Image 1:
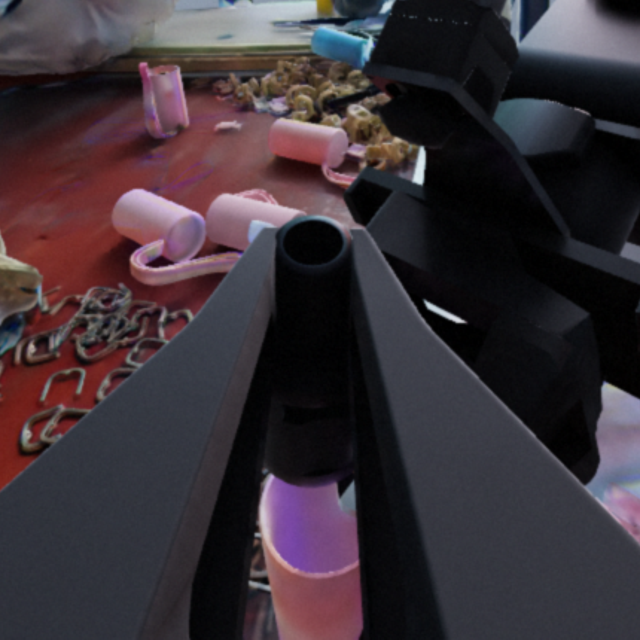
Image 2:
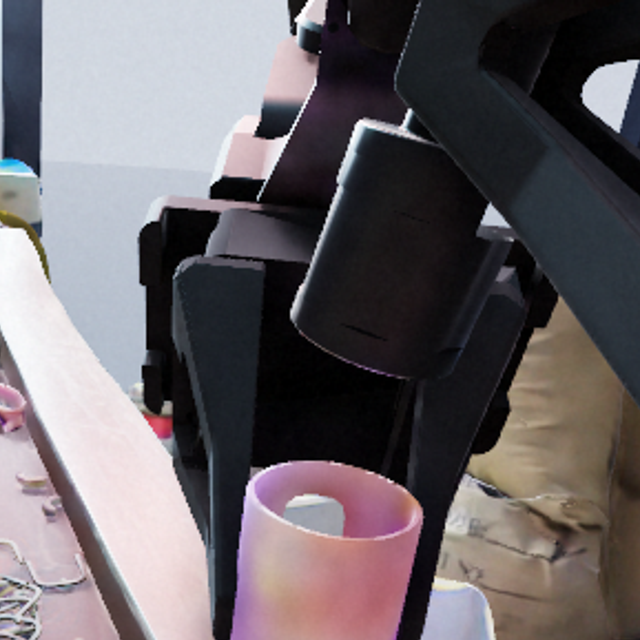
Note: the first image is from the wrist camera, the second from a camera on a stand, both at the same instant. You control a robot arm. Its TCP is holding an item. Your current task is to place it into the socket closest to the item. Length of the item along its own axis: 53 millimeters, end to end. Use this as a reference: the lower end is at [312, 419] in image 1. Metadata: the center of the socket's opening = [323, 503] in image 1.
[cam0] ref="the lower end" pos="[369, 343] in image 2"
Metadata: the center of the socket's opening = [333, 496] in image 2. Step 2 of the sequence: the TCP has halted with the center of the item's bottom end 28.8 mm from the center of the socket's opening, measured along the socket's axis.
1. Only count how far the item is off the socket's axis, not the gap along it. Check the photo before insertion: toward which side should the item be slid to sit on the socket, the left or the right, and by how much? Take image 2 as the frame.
The left, 1.3 mm

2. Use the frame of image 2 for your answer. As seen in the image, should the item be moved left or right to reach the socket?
Left

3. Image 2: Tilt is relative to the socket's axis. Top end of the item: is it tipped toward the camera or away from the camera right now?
toward

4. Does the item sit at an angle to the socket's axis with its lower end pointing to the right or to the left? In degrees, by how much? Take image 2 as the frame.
left, 11.5 deg

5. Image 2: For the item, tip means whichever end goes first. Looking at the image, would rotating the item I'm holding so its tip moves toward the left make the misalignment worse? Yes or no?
Yes

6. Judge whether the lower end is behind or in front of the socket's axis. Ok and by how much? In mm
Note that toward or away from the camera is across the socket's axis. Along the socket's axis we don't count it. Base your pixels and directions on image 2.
in front, 1.1 mm
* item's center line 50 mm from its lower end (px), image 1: [313, 253]
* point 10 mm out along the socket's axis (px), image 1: [319, 473]
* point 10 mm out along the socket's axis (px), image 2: [342, 445]
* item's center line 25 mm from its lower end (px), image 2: [432, 189]
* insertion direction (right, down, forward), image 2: [-0.08, 0.91, 0.40]
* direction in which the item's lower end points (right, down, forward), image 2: [-0.26, 0.85, 0.46]
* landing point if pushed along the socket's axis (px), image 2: [340, 500]
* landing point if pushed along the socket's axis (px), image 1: [323, 511]
